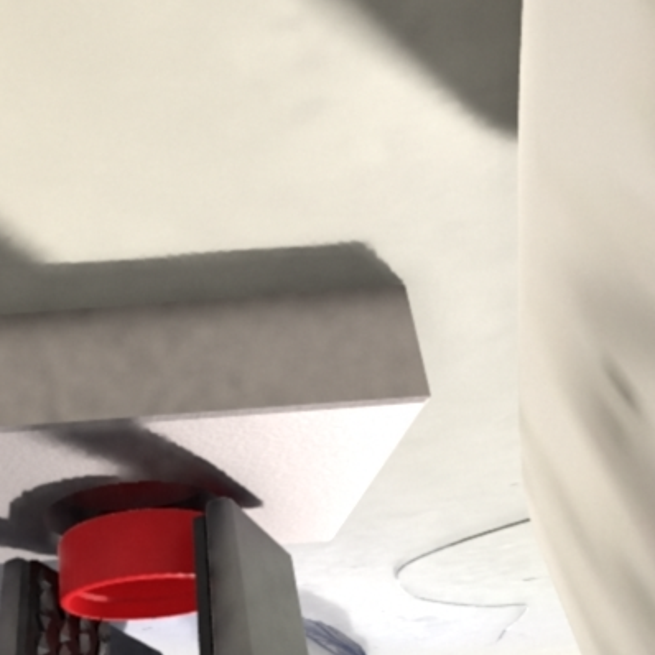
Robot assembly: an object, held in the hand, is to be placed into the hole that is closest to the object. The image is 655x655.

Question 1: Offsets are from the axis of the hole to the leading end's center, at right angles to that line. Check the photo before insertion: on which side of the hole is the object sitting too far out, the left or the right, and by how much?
The right, 2 mm
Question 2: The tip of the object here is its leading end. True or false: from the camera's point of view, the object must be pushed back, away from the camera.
False
